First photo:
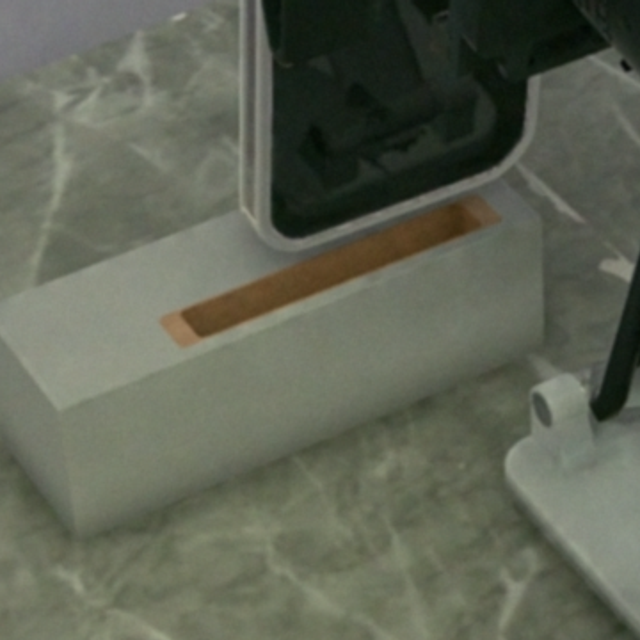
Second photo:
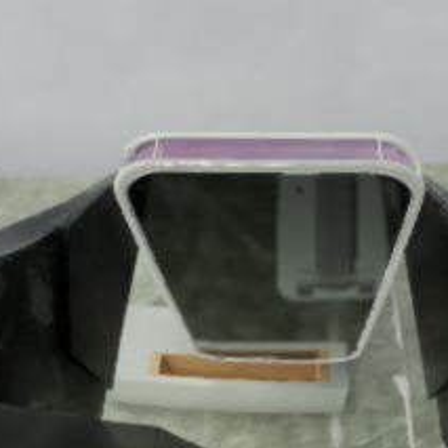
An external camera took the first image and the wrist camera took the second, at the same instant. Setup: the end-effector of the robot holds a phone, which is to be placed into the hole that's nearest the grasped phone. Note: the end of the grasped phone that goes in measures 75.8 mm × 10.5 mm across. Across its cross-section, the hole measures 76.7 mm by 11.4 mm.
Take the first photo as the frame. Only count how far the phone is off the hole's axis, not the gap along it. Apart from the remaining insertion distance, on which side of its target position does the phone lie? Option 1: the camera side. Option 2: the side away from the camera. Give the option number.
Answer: 2
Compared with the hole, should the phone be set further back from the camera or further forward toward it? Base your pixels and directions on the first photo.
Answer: Further forward
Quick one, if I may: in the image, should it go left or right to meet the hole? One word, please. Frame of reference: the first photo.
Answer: left
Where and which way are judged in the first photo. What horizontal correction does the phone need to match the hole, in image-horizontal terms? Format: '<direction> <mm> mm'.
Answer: left 14.0 mm
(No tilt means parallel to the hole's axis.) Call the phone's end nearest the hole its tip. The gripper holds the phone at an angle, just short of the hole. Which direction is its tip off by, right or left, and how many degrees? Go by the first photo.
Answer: Left, 4 degrees
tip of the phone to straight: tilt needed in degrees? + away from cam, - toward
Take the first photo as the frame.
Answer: -4°
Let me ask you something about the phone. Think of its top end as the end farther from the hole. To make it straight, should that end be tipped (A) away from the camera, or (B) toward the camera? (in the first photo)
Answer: A
